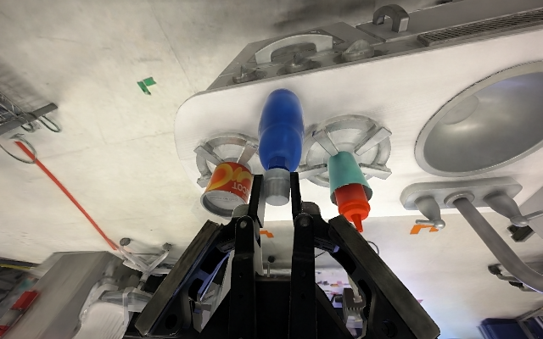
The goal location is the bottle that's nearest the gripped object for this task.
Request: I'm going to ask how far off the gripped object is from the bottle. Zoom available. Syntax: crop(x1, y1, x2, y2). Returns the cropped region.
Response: crop(220, 130, 320, 230)
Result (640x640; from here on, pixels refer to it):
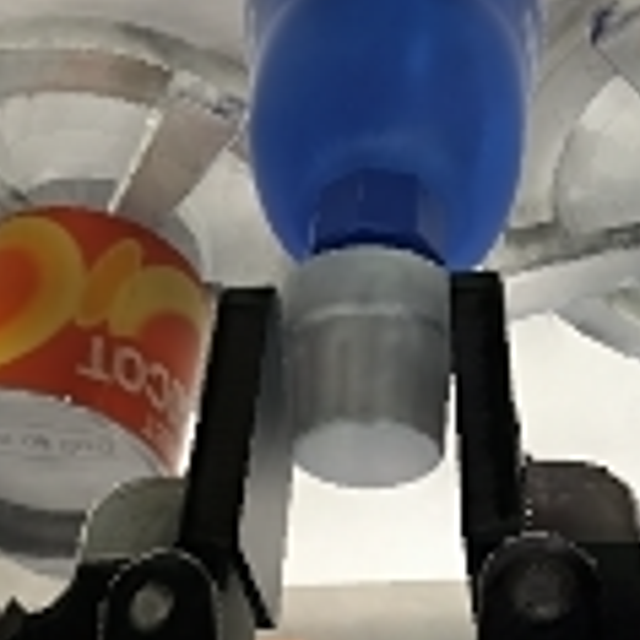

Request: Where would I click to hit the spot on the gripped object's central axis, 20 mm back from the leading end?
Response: [367, 432]

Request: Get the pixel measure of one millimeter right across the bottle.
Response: 7.3

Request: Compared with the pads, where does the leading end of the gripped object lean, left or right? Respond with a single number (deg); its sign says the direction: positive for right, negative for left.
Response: 1

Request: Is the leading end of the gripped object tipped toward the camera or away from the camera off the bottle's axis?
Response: toward

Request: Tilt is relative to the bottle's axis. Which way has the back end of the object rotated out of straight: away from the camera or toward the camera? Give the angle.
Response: Away from the camera, 10°

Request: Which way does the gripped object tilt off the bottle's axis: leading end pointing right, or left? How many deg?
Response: left, 3 deg

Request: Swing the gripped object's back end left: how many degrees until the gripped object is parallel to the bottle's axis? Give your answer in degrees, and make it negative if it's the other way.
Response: 3

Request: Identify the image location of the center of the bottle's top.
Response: [373, 273]

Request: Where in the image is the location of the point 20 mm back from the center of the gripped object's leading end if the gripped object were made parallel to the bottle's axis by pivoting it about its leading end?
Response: [360, 415]

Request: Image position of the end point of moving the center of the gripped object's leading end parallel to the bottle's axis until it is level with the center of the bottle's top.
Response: [371, 274]

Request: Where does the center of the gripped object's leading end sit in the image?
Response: [369, 299]
